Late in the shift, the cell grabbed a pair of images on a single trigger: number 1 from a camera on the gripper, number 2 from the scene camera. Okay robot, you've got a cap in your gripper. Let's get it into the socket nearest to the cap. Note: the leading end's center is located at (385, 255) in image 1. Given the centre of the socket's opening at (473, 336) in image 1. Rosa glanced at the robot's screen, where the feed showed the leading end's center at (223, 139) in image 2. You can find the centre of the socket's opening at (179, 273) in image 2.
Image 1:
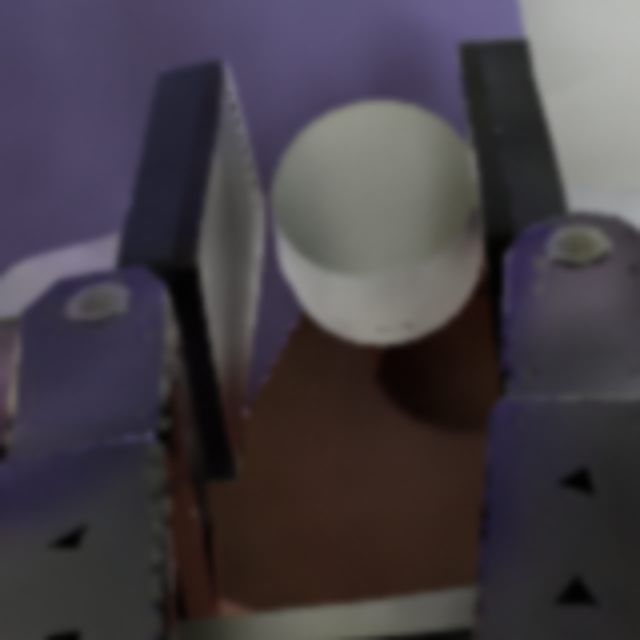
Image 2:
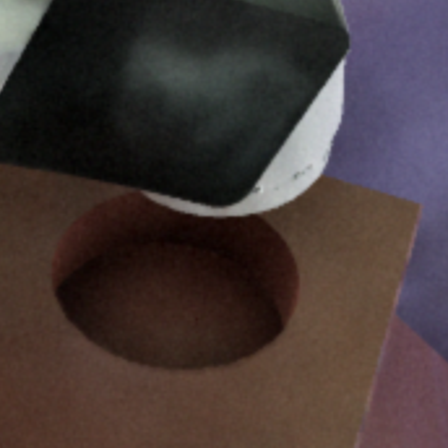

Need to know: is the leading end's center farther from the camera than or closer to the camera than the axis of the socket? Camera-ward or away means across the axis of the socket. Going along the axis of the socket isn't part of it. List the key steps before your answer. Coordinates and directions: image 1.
Image 1: leading end at (385, 255), socket at (473, 336)
Image 2: leading end at (223, 139), socket at (179, 273)
Let g be the gap along the axis, d the offset away from image 1's camera, and s the offset to the right in image 1
s ≈ -8.2 mm
In image 1 it looks 9.1 mm out along the axis: 0.59 g + 0.81 d + 0.03 s = 9.1
In image 2 it looks 1.3 mm across the axis (right is positive): 0.94 d + 0.34 s = 1.3
Solving: g = 9.9 mm, d = 4.3 mm
=> farther

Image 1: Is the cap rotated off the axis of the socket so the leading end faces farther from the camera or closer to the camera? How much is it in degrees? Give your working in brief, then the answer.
If it were straight, the cap would be seen about 39° from end-on
It's seen about 31° from end-on
Its back end leans 39 - 31 = 8° closer to the camera, so its leading end points farther from the camera
=> 8° farther
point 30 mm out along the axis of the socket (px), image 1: (452, 147)
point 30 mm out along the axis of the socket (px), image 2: (231, 35)
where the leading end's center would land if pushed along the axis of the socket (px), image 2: (207, 209)
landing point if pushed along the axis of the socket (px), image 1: (394, 313)

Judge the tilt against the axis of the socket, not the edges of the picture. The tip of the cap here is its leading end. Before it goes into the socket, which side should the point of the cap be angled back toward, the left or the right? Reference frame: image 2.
It should be angled back toward the left.

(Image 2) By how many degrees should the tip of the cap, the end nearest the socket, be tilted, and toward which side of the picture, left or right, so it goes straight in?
7° to the left
